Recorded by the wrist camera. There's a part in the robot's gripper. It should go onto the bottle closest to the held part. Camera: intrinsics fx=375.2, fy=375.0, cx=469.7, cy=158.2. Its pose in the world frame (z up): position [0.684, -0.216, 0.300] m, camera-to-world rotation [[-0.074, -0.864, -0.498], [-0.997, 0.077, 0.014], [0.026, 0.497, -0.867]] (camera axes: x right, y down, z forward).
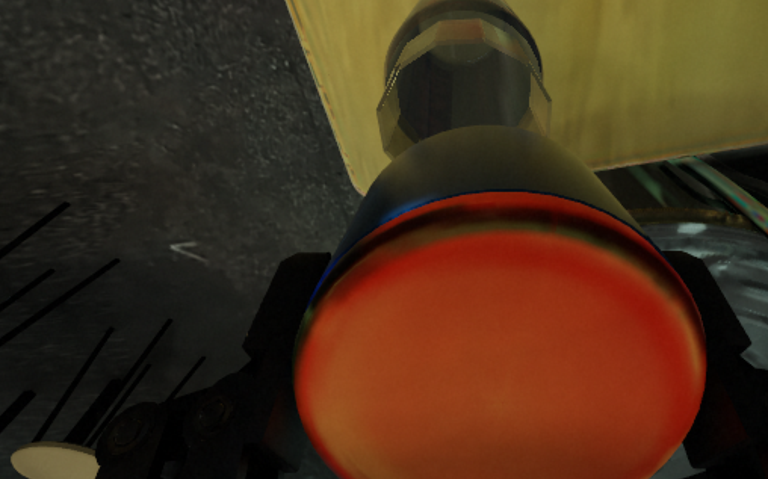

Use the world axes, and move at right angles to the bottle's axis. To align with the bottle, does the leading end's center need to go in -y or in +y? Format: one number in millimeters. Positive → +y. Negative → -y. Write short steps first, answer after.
Move right ≈ -3.5 mm, along [-0.02, -1.00, 0.00]
Move away from the camera ≈ -14.4 mm, along [-1.00, 0.02, 0.00]
y: -3.5 × -1.0 + -14.4 × 0.02 = 3.2 mm
=> 3.2
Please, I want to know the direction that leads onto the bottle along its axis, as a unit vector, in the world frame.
[0.00, 0.00, -1.00]
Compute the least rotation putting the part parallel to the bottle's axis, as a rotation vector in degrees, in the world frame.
[-1, -12, 0]
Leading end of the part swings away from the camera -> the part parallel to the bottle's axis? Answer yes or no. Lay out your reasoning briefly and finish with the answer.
Leading end at (485, 248)
30 mm back along its center line: (495, 342)
If it were straight, that would be at (495, 368)
The difference has a component of 22.2 px towards the camera
At about 3.48 px/mm, that's 22.2 / 3.48 = 6.4 mm
Its rear end leans asin(6.4 / 30) = 12° that way, so its leading end points away from the camera
=> No
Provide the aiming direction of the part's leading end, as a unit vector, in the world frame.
[-0.21, 0.01, -0.98]
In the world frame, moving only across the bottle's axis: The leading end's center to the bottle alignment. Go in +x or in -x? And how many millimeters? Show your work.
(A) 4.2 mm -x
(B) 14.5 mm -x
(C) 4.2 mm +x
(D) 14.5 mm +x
Move right ≈ -3.5 mm, along [-0.02, -1.00, 0.00]
Move away from the camera ≈ -14.4 mm, along [-1.00, 0.02, 0.00]
x: -3.5 × -0.02 + -14.4 × -1.0 = 14.5 mm
=> D
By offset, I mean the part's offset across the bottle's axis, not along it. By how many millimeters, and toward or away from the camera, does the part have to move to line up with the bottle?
14.4 mm toward the camera.
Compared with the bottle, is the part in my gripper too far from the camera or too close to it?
It's too far from the camera.
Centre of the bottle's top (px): (465, 126)
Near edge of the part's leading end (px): (477, 123)
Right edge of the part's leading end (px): (612, 240)
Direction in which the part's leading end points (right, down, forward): [-0.02, -0.30, 0.95]
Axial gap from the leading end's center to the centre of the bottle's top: 40.7 mm
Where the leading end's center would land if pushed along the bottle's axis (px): (477, 164)
